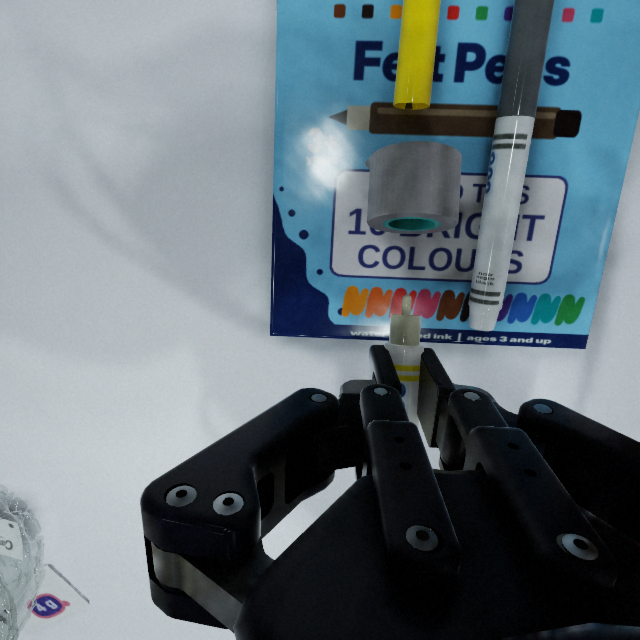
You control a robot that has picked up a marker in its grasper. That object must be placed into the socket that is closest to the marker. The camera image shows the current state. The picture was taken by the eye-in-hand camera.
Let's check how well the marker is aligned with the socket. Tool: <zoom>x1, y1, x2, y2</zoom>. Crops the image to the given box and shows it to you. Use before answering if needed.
<zoom>310, 210, 570, 470</zoom>
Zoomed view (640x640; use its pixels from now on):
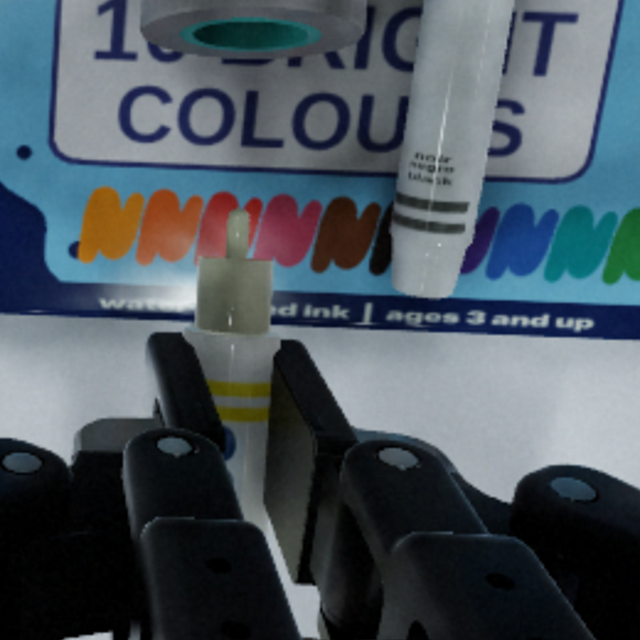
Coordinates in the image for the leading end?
(239, 208)
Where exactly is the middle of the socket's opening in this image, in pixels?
(249, 35)
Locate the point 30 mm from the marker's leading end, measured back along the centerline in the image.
(226, 399)
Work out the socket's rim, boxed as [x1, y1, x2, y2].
[192, 21, 308, 48]
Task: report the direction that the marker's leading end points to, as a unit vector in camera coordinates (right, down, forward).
[0.05, -1.00, -0.06]
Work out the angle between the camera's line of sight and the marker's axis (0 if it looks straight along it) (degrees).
90°
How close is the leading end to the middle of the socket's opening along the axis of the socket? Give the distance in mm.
28 mm
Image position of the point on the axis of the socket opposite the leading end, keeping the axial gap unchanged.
(240, 209)
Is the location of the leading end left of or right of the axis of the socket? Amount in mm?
0 mm
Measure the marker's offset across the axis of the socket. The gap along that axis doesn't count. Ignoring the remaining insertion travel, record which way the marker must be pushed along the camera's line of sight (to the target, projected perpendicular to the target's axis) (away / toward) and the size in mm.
Away, 3 mm
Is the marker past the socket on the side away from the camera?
No
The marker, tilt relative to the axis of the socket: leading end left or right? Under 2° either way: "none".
none
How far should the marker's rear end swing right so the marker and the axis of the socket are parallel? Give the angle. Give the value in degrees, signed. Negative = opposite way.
1
